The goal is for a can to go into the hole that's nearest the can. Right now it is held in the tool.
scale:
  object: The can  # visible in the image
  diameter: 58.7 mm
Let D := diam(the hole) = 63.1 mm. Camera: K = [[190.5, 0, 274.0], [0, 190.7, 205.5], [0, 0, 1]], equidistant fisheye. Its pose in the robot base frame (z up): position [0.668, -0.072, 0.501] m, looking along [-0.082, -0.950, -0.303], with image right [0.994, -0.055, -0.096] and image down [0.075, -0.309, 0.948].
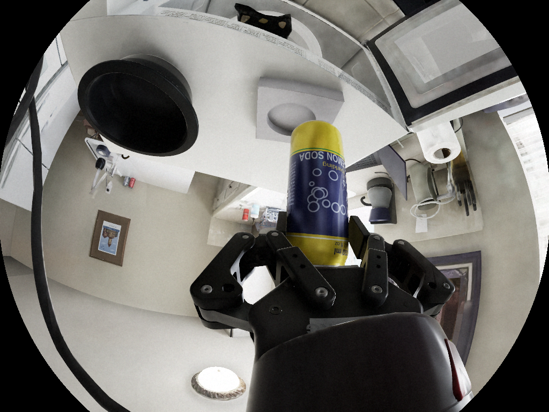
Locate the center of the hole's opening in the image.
(291, 120)

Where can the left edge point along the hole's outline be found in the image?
(266, 120)

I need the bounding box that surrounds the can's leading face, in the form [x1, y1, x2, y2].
[294, 119, 338, 147]

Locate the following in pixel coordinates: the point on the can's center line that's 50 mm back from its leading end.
(317, 171)

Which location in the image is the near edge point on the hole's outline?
(290, 102)

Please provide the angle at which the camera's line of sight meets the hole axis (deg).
46 degrees

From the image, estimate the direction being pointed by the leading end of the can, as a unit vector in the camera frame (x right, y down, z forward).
[0.09, -0.94, 0.33]

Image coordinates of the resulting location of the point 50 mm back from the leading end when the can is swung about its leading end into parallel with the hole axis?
(316, 172)

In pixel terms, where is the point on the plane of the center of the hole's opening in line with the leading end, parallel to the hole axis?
(315, 118)

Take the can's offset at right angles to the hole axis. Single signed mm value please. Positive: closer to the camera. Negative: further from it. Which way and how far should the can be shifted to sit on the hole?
-6

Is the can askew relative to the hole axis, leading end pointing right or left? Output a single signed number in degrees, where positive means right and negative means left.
-1

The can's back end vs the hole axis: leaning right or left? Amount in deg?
Right, 1 degree

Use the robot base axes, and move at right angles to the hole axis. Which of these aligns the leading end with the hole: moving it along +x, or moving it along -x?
-x

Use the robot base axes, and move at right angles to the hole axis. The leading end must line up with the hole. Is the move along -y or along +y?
-y

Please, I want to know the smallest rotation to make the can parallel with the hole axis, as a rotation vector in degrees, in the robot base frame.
[1, -1, 0]

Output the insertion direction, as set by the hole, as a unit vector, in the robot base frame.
[0.00, 0.00, -1.00]

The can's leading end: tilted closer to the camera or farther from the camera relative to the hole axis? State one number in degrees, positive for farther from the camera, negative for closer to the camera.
1
